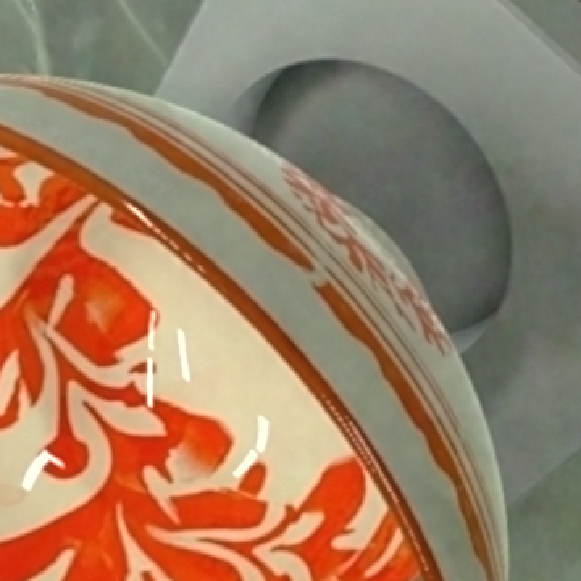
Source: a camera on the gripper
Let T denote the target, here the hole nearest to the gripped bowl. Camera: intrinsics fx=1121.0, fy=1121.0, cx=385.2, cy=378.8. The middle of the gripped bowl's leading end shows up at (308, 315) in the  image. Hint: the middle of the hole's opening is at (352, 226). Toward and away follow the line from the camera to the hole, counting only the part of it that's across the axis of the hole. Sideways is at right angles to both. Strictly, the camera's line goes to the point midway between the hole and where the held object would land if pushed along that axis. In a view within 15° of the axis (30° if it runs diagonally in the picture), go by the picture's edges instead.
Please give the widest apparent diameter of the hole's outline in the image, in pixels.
340 px
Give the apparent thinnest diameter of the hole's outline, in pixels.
271 px
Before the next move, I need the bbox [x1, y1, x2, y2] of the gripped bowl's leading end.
[187, 176, 441, 438]
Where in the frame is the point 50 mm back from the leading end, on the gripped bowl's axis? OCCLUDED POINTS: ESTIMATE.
(108, 495)
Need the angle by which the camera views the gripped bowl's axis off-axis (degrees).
44 degrees
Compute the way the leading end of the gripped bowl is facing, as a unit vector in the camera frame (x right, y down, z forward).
[0.47, -0.51, 0.73]
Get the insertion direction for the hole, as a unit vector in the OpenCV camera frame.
[0.43, -0.50, 0.76]
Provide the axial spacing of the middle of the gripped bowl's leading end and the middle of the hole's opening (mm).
8 mm
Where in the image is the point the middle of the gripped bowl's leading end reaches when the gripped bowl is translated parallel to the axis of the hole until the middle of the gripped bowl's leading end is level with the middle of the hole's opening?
(332, 292)
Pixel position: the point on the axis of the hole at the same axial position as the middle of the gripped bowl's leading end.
(328, 248)
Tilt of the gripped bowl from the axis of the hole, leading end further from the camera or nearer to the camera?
Nearer
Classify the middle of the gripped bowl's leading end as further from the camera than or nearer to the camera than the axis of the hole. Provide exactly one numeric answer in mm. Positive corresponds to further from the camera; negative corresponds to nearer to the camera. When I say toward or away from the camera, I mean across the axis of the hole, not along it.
12
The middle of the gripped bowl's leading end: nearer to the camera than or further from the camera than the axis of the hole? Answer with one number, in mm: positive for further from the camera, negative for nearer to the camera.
12
